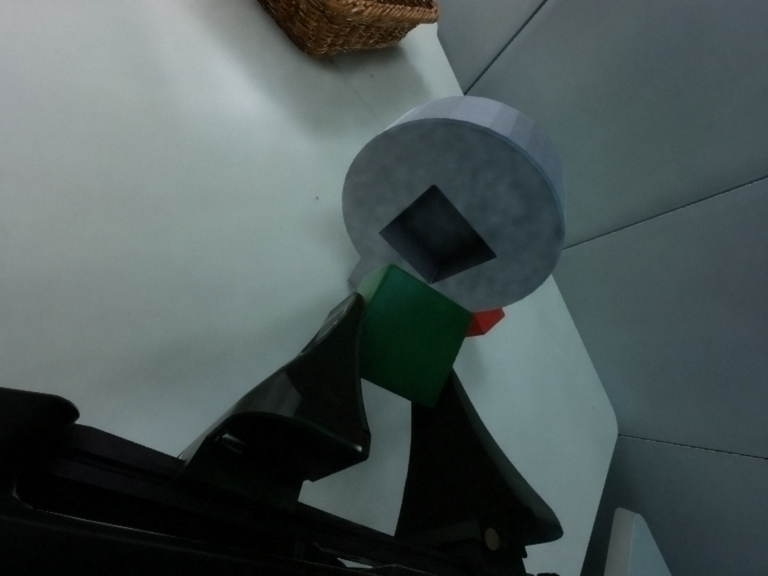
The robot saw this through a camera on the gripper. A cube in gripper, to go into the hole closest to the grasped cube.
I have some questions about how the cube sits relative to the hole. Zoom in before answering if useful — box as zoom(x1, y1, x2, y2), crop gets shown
zoom(260, 110, 610, 460)
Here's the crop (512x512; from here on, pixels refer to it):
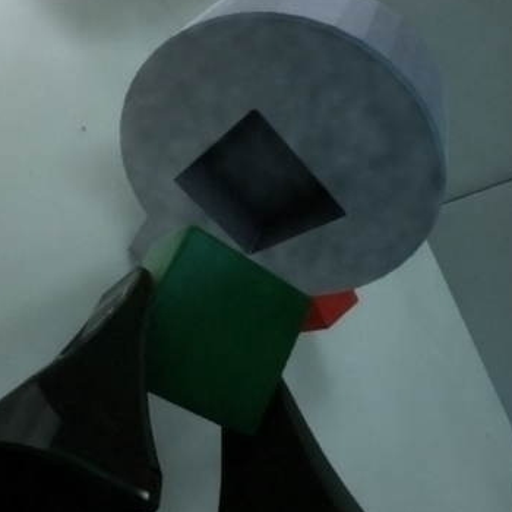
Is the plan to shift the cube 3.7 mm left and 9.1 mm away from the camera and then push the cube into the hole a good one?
Not yet. That move goes the wrong way. Swing the cube's back end 22 degrees toward the camera, pivoting on its leading end. Twist it 5 degrees clockwise, as seen from its back end. Shift the cube 3.7 mm left and 9.1 mm toward the camera. Then guide it straight in.
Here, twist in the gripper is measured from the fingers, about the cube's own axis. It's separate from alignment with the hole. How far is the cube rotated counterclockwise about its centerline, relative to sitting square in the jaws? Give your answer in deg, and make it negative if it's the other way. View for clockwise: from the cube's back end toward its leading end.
7
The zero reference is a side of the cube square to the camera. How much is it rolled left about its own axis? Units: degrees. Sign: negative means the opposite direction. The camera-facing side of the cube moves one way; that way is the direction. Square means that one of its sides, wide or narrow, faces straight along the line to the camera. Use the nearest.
-21
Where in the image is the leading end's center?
[224, 265]
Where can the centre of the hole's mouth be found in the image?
[251, 195]
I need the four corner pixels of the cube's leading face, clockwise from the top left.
[154, 240], [193, 221], [316, 299], [244, 293]
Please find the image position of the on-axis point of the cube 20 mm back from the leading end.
[201, 312]
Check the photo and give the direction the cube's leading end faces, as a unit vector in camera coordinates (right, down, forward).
[0.46, -0.87, 0.20]
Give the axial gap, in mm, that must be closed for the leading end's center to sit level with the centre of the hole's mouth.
31.2 mm
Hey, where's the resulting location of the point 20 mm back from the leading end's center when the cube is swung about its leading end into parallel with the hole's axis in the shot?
[202, 306]
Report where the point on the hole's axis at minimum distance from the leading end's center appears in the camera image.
[222, 248]
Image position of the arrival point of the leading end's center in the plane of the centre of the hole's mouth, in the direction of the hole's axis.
[251, 214]
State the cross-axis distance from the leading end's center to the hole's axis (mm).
9.8
